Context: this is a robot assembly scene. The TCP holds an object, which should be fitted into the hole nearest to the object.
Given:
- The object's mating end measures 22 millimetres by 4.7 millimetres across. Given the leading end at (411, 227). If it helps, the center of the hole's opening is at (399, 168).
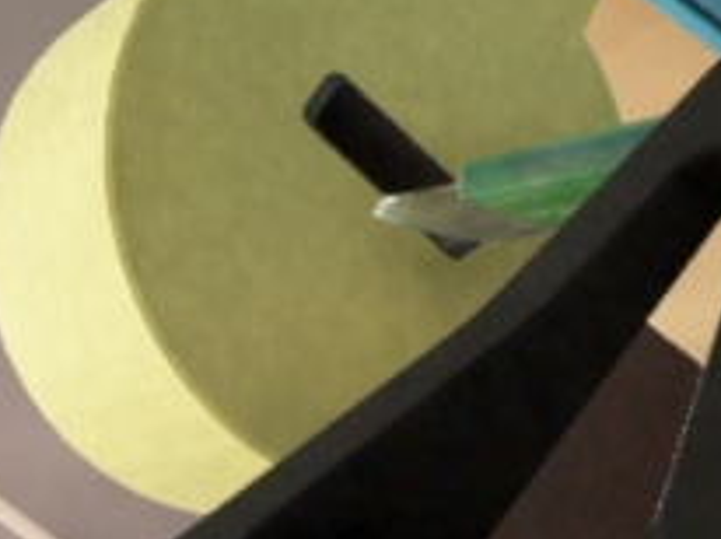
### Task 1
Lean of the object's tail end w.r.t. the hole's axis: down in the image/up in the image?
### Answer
Down
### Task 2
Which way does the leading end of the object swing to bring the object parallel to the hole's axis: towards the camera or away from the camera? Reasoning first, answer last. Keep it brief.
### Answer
Leading end at (411, 227)
20 mm back along its center line: (532, 201)
If it were straight, that would be at (511, 192)
The difference has a component of 18.2 px away from the camera
At about 7.27 px/mm, that's 18.2 / 7.27 = 2.5 mm
Its tail end leans asin(2.5 / 20) = 7° that way, so its leading end points towards the camera
Answer: Away
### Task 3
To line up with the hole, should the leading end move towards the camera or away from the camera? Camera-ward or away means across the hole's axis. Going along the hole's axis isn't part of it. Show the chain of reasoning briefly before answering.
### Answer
Leading end at (411, 227), hole at (399, 168)
Gap along the axis ≈ 5.6 mm
Pushed straight in, it lands at (386, 235)
Its miss has a component of 34.8 px towards the camera
Scale that way ≈ 6.86 px/mm
Offset = 34.8 / 6.86 = 5.1 mm
Answer: Away
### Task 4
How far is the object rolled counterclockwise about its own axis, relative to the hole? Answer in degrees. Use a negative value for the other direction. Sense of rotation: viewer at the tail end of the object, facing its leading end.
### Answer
30
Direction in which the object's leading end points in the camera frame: [-0.66, 0.28, 0.70]
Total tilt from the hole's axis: 9°
